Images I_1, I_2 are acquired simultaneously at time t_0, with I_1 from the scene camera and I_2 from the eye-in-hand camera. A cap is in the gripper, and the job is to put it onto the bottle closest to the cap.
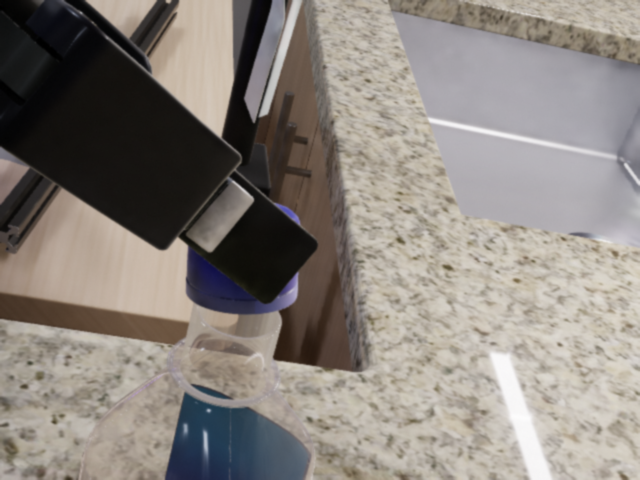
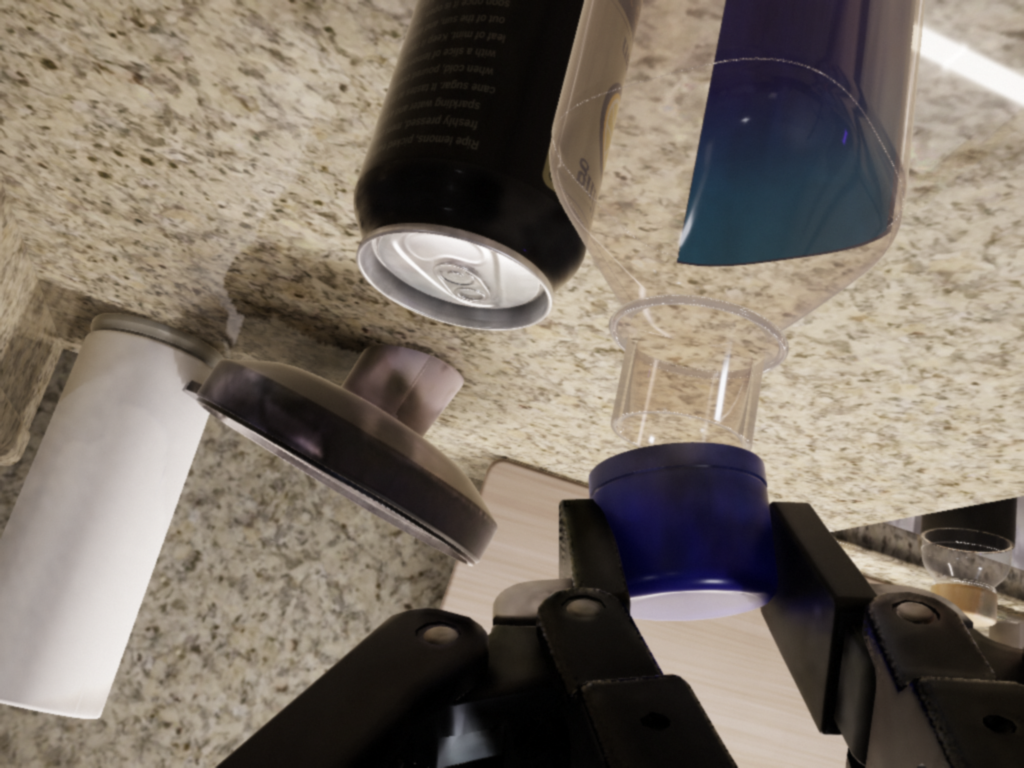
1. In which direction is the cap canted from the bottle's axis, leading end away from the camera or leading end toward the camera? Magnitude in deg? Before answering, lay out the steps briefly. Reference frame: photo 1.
If it were straight, the cap would be seen about 57° from end-on
It's seen about 68° from end-on
Its tail end leans 68 - 57 = 11° away from the camera, so its leading end points toward the camera
So: Toward, 11 deg
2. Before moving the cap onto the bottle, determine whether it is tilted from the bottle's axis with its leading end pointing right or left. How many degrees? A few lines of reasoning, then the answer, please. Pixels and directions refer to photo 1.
Leading end at (241, 293)
10 mm back along its center line: (243, 259)
If it were straight, that would be at (248, 262)
The difference has a component of 6.5 px left
At about 3.69 px/mm, that's 6.5 / 3.69 = 1.8 mm
Its tail end leans asin(1.8 / 10) = 10° that way, so its leading end points right
So: Right, 10 deg
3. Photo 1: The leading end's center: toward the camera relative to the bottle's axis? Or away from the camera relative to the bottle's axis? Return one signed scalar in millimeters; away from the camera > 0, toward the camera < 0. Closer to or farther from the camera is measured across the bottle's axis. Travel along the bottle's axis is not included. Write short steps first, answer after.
Photo 1: leading end at (241, 293), bottle at (237, 313)
Photo 2: leading end at (675, 473), bottle at (680, 436)
Let g be the gap along the axis, d the offset away from photo 1's camera, and s the offset to the right in photo 1
s ≈ -0.3 mm
In photo 1 it looks 5.8 mm out along the axis: 0.83 g + 0.56 d = 5.8
In photo 2 it looks 0.3 mm across the axis (right is positive): 0.83 d - 0.55 s = 0.3
Solving: g = 6.9 mm, d = 0.2 mm
So: 0.2
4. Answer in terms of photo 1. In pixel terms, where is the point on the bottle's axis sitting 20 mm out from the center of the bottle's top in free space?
(252, 253)
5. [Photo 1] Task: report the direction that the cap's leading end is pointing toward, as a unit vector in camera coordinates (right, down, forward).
[-0.07, 0.94, 0.33]
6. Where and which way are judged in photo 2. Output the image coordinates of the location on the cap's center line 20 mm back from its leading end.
(686, 586)
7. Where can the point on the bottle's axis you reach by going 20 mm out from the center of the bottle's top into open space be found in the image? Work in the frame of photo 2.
(661, 545)
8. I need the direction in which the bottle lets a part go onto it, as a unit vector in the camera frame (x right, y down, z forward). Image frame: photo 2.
[0.22, -0.91, 0.34]
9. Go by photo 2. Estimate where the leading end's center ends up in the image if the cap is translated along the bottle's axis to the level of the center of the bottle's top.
(681, 436)
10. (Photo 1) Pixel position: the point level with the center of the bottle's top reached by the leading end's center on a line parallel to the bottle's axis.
(236, 313)
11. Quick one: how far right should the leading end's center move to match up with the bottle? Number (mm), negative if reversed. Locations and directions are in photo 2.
-0.3
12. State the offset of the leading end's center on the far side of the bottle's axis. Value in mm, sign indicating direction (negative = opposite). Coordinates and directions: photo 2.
-0.2
